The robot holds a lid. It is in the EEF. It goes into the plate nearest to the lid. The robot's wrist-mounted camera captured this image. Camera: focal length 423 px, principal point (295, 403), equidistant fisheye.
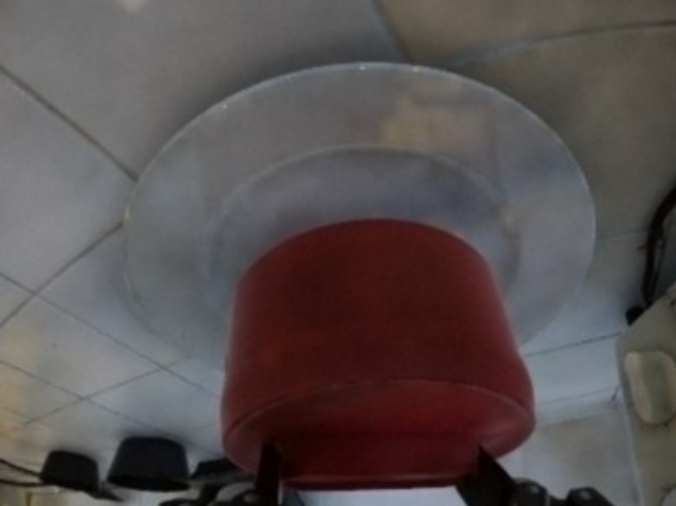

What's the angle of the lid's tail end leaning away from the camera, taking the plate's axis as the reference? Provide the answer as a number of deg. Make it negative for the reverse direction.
-1.2
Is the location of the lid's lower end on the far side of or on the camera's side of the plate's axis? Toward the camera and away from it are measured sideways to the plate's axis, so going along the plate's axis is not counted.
Far side
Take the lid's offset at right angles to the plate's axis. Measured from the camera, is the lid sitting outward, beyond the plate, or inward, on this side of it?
Outward
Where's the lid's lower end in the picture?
(365, 319)
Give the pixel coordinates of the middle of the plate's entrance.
(364, 294)
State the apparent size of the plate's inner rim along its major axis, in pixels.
455 px
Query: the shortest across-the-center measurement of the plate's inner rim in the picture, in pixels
306 px
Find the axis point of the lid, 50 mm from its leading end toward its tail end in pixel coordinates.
(375, 425)
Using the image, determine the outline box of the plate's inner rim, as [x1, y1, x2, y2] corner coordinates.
[131, 83, 586, 390]
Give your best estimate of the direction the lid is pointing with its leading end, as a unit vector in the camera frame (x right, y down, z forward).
[0.00, -0.91, 0.41]
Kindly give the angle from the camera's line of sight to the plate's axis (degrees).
52.4°
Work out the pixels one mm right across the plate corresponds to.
2.3
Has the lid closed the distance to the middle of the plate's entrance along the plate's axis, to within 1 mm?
No
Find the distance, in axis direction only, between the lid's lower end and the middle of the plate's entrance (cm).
1.0 cm
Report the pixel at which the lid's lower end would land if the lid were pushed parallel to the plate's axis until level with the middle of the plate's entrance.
(364, 301)
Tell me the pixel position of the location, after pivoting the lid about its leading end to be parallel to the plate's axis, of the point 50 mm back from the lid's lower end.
(374, 426)
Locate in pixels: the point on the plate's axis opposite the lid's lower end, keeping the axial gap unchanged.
(366, 311)
